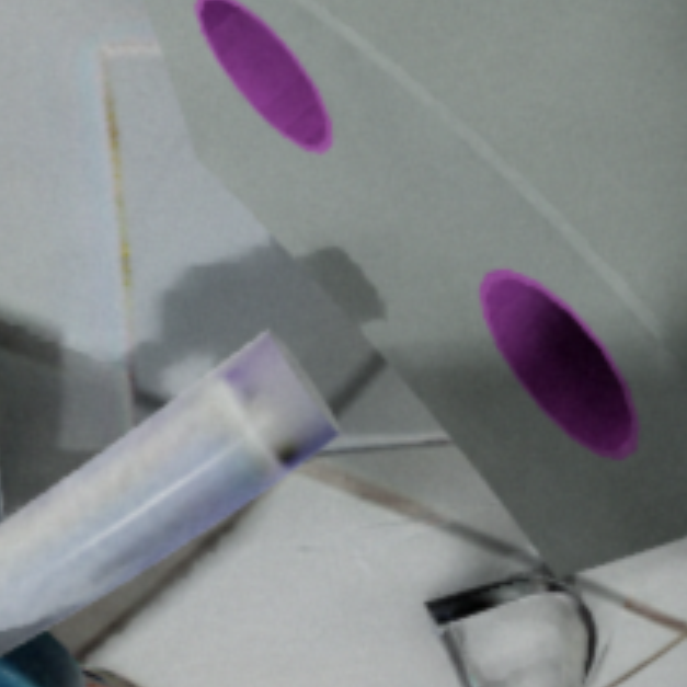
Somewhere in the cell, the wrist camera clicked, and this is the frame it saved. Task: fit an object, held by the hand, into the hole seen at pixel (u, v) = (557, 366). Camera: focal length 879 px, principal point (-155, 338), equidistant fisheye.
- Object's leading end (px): (305, 380)
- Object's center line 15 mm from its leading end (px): (116, 516)
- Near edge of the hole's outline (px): (595, 342)
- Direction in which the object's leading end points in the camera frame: [0.66, -0.60, -0.45]
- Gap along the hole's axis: 12.0 mm
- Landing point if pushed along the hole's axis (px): (443, 258)
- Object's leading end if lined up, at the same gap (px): (410, 503)

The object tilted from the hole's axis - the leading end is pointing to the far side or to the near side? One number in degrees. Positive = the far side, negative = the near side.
-14

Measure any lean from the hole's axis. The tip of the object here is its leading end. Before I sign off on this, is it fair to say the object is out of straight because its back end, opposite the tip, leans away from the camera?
Yes

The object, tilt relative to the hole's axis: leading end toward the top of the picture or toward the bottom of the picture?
Down

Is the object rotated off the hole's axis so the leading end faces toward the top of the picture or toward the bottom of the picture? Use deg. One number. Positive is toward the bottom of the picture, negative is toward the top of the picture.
4

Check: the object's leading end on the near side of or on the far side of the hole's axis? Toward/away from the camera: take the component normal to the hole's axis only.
Far side

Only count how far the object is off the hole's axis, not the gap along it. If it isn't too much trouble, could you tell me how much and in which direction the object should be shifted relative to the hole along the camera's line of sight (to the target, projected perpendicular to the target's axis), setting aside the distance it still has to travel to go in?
3.3 mm toward the camera

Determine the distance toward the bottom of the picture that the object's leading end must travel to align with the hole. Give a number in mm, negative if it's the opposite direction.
9.6

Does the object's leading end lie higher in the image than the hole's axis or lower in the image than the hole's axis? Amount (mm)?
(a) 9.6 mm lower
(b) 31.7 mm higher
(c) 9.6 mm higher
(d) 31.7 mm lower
c
